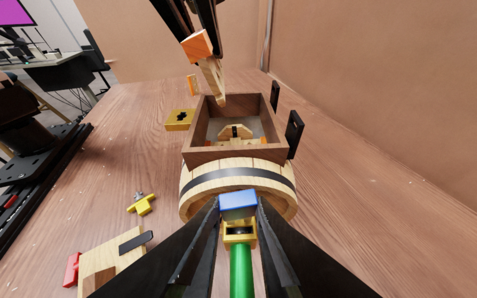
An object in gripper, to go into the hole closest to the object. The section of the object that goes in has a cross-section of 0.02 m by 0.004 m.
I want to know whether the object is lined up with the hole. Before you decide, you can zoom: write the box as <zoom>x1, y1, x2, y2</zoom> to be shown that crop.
<zoom>180, 150, 280, 250</zoom>
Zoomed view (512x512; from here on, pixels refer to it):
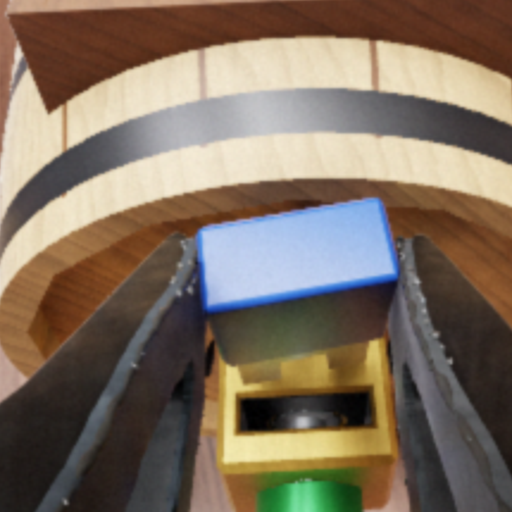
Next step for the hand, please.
Tilt the object's upper end 8° away from the camera, pivoting on its leading end. Roll it 7° clockwise, as seen from its upper end. Shift the object 6.2 mm towards the camera. Then slide it straight in.
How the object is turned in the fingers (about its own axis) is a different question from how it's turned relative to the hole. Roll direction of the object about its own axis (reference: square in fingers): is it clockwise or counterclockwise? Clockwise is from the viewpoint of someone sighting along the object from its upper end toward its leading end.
Counterclockwise
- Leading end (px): (303,365)
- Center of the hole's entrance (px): (305,409)
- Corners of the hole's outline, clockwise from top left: (238,395), (370,387), (374,425), (237,432)
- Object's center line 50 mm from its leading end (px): (296,253)
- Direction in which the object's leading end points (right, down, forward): [0.02, 0.63, 0.77]
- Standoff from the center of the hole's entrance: 1.5 mm
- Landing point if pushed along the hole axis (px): (303,368)
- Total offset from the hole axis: 6.2 mm
